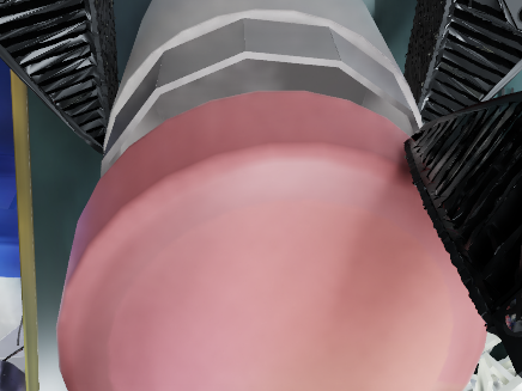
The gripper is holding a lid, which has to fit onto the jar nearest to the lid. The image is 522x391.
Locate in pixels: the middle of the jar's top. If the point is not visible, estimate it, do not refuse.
(273, 214)
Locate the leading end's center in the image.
(272, 262)
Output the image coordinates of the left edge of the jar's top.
(96, 229)
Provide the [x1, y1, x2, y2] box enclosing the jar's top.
[99, 51, 441, 352]
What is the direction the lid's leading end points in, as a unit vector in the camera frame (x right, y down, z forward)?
[-0.20, -0.41, 0.89]
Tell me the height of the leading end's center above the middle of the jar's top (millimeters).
5.4 mm
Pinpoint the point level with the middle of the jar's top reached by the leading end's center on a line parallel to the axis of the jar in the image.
(271, 248)
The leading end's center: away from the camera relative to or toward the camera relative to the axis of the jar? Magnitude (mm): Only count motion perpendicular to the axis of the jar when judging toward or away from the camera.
away, 8.4 mm
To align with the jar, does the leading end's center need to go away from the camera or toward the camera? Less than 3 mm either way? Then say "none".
toward
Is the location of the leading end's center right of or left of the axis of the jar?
left
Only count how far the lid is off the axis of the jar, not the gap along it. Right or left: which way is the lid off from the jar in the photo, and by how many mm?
Left, 1.0 mm
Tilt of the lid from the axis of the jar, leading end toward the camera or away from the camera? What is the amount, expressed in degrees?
toward, 2°
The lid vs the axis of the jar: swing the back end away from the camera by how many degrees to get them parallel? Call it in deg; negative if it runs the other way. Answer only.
-2
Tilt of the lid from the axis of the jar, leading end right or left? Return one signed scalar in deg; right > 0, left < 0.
-4
